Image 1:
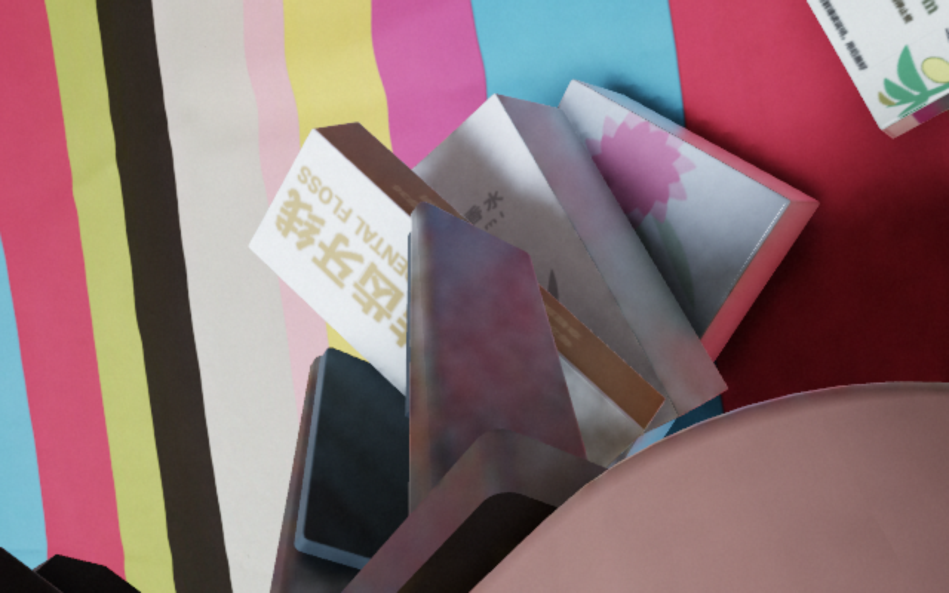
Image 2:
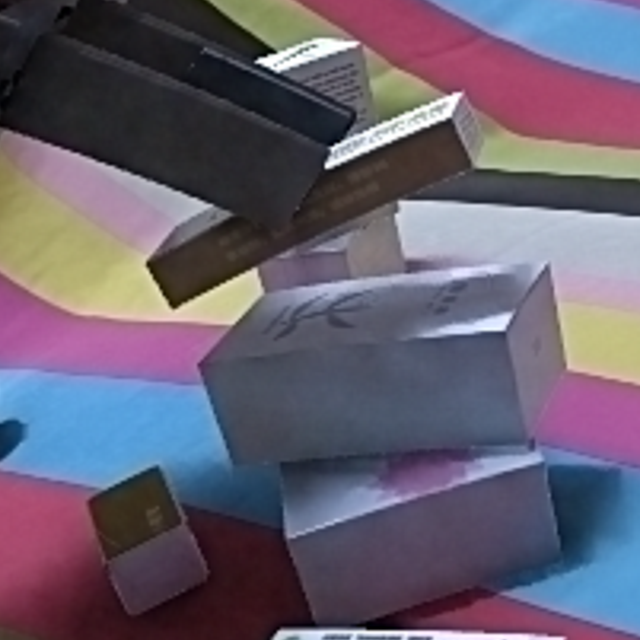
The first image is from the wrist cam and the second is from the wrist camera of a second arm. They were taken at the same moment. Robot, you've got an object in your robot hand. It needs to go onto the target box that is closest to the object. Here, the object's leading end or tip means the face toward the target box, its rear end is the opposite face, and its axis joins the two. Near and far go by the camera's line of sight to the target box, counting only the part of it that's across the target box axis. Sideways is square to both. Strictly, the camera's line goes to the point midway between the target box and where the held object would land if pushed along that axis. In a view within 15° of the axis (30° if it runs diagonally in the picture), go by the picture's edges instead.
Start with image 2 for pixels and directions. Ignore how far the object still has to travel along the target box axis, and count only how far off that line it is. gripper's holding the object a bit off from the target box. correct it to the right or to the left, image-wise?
to the right
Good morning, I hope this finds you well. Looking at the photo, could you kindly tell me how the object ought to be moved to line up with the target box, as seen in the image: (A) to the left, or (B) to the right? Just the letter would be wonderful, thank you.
B
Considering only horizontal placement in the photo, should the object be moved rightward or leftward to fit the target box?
It should be moved rightward.
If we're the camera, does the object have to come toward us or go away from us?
away from us
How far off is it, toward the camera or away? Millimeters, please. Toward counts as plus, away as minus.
+2.5 mm
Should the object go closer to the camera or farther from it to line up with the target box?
Farther
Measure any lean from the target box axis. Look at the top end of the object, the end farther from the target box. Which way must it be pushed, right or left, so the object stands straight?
Right
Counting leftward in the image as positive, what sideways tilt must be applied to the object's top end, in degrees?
-12.3°
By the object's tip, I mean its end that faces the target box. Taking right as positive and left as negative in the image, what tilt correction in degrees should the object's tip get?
-12.3°
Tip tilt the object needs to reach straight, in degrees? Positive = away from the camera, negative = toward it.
+6.1°
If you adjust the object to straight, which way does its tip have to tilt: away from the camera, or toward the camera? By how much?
Away from the camera, 6.1 degrees
